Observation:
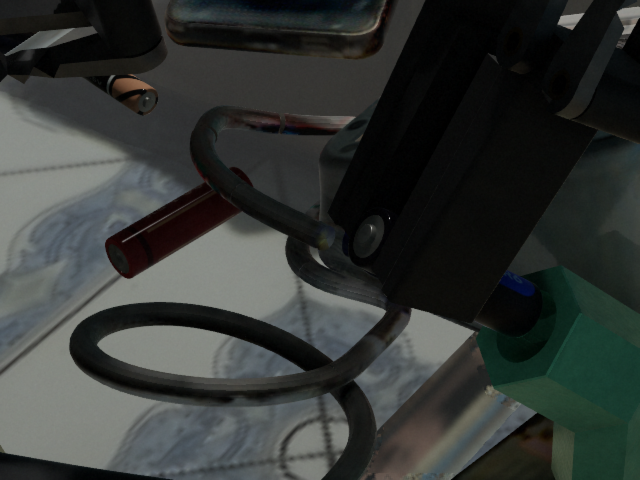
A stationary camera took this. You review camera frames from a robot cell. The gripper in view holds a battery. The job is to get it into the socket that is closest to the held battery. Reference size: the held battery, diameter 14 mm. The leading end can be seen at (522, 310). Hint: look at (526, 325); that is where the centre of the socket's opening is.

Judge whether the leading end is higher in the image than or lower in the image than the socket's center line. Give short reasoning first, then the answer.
Leading end at (522, 310), socket at (526, 325)
Gap along the axis ≈ 2.5 mm
Pushed straight in, it lands at (529, 315)
Its miss has a component of 11.1 px up in the image
Scale that way ≈ 4.27 px/mm
Offset = 11.1 / 4.27 = 2.6 mm
Answer: higher
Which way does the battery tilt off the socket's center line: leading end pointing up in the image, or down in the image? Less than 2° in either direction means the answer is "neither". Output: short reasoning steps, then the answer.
Leading end at (522, 310)
50 mm back along its center line: (364, 234)
If it were straight, that would be at (370, 220)
The difference has a component of 14.8 px down in the image
At about 4.59 px/mm, that's 14.8 / 4.59 = 3.2 mm
Its tail end leans asin(3.2 / 50) = 4° that way, so its leading end points up in the image
Answer: up
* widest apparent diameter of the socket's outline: 79 px
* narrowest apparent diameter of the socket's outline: 52 px
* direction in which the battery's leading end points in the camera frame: [0.75, 0.36, 0.55]
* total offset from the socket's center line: 2.7 mm
